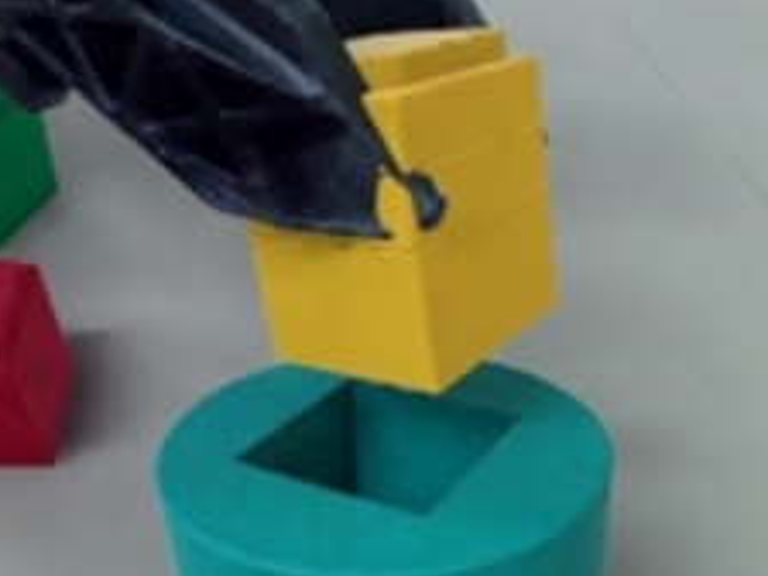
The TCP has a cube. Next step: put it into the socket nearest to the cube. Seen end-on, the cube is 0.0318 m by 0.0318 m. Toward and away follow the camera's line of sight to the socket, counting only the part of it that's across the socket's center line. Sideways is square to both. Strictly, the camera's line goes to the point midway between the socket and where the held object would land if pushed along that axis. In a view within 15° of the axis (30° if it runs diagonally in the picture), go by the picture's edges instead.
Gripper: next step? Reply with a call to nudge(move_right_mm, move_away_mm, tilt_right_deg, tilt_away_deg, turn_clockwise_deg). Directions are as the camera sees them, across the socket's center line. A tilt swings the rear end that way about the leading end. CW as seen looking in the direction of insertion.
nudge(-6.1, -3.9, 9, 1, -9)

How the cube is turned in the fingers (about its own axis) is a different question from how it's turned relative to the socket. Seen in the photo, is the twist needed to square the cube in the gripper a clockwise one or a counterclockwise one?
It's a counterclockwise twist.
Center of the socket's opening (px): (382, 437)
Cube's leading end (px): (418, 330)
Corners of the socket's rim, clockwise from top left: (232, 460), (350, 377), (522, 416), (426, 517)
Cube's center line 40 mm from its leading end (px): (382, 63)
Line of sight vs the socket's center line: 62°
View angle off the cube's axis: 68°
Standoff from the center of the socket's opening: 16 mm
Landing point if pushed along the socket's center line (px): (420, 425)
